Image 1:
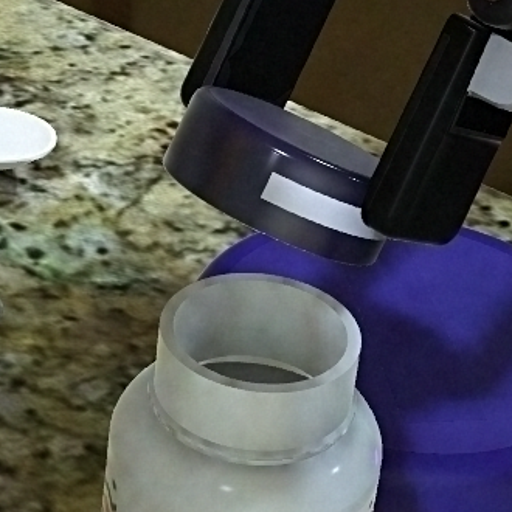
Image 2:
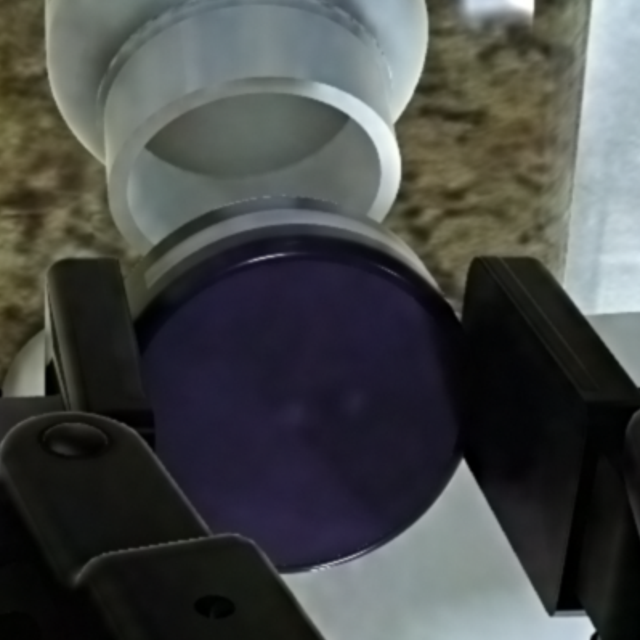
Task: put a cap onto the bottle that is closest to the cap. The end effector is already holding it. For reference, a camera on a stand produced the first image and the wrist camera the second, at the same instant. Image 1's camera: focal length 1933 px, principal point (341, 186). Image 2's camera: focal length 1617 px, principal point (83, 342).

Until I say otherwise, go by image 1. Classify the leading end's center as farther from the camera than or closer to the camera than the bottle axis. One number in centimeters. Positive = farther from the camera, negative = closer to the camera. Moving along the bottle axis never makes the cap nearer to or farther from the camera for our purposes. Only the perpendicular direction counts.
-0.15

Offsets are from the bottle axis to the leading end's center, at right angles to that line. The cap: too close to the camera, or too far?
Too close

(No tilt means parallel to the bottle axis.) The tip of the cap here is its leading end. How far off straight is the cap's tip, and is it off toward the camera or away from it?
21°, toward the camera

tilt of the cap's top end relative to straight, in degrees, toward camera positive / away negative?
-21°

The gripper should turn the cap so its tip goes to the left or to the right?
So the tip goes to the right.

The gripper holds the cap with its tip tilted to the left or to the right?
The tip is tilted to the left.
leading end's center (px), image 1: (268, 212)
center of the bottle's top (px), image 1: (260, 330)
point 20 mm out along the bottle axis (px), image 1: (273, 235)
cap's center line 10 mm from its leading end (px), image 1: (293, 159)
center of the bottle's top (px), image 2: (253, 187)
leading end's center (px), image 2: (272, 361)
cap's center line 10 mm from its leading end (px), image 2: (286, 399)
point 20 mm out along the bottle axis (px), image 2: (270, 312)
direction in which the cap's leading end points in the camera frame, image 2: [-0.04, -0.40, 0.92]
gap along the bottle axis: 2.55 cm
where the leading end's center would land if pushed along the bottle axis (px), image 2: (251, 198)
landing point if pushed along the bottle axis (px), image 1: (252, 334)
